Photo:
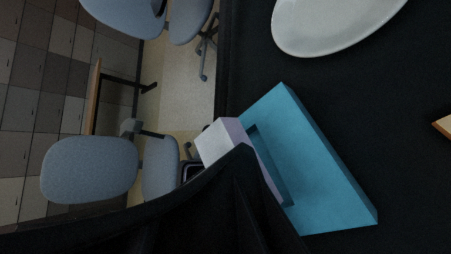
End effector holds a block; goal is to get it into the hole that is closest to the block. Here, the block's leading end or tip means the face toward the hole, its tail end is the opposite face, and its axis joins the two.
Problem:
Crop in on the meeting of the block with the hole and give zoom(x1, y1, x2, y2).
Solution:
zoom(150, 50, 330, 230)
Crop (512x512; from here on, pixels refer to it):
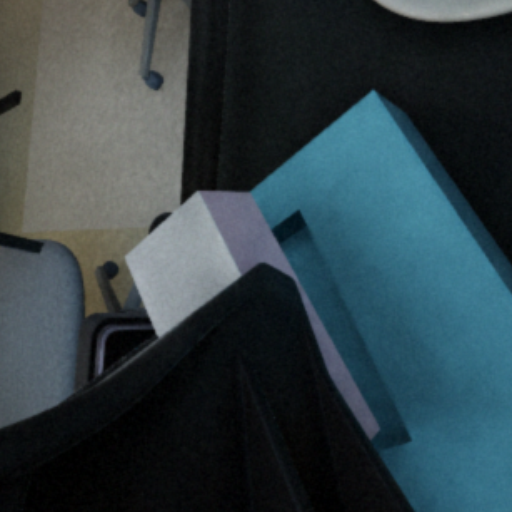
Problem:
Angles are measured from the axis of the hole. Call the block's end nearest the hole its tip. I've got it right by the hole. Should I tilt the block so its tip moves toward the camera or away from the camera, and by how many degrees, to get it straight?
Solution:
Tip toward the camera, 3°
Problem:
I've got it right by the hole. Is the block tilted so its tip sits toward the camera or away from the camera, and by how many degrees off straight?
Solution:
Tip away from the camera, 3°
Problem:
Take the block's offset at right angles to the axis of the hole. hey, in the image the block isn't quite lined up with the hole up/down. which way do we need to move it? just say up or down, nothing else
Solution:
down
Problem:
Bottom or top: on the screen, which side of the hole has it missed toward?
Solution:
top
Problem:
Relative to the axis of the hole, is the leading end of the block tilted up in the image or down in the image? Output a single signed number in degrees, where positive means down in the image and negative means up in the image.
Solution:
-9
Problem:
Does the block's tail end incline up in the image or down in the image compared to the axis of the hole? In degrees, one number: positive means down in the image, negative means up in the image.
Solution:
9
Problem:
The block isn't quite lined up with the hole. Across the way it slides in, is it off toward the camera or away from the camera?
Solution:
away
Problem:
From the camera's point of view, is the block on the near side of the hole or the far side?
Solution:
The far side.
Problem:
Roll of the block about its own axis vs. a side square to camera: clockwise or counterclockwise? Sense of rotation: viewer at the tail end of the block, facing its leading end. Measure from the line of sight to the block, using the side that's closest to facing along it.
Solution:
counterclockwise
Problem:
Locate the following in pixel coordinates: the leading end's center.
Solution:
(263, 325)
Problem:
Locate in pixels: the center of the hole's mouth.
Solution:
(302, 335)
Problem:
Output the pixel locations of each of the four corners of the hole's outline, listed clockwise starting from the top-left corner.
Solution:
(226, 262), (299, 209), (412, 441), (305, 472)
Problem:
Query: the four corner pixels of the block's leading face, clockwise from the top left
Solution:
(179, 250), (250, 191), (381, 428), (277, 461)
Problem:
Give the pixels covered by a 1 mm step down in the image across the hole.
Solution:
3.3
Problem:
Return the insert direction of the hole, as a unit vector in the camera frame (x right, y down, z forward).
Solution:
[0.69, 0.11, 0.71]
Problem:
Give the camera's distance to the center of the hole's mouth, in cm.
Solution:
14.3 cm
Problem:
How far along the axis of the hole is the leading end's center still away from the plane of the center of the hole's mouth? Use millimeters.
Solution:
16.8 mm
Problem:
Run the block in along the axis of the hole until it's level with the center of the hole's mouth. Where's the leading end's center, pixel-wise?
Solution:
(296, 321)
